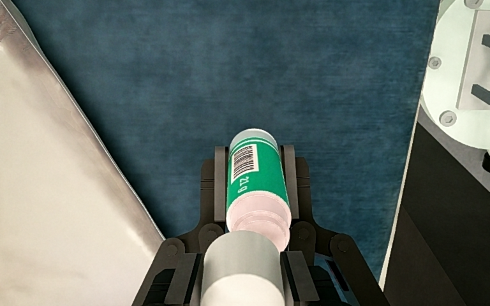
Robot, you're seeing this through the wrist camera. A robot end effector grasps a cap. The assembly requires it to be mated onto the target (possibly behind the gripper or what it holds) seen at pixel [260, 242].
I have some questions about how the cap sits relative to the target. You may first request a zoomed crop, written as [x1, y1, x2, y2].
[160, 166, 300, 306]
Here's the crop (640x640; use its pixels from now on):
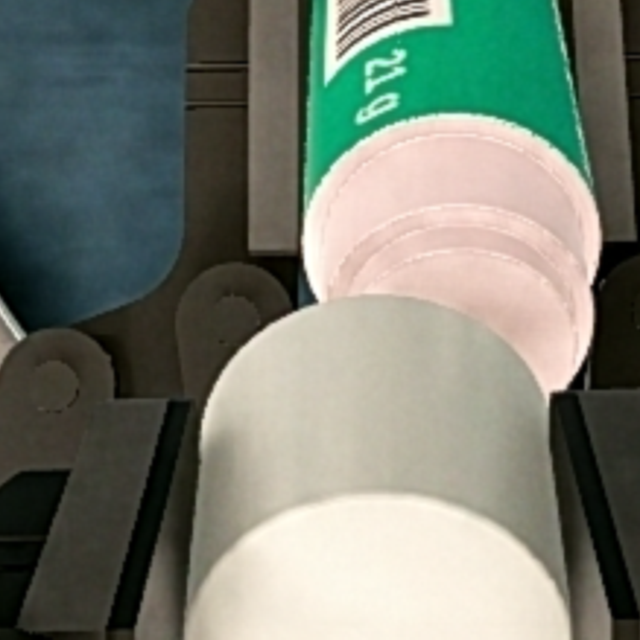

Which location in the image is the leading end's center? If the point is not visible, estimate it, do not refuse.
x=377, y=444

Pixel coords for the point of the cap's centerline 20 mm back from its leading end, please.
x=378, y=618

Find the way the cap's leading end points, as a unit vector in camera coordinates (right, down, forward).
[-0.01, -0.37, 0.93]

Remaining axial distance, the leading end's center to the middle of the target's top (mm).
12.8 mm

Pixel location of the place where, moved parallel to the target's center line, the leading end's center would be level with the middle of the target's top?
x=374, y=347

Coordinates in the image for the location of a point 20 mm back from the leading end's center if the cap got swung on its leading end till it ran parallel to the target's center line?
x=382, y=627

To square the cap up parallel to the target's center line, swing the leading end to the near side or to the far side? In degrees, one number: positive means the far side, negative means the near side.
-2

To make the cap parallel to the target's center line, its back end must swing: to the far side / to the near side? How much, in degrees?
Far side, 2°

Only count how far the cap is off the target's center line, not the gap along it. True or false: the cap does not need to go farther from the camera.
False

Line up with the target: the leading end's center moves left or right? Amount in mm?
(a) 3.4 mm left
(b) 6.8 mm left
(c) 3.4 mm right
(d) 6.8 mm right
d

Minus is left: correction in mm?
6.8 mm

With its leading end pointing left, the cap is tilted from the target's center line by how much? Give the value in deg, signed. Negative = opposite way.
-1

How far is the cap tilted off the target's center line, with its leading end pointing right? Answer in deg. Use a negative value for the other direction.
1
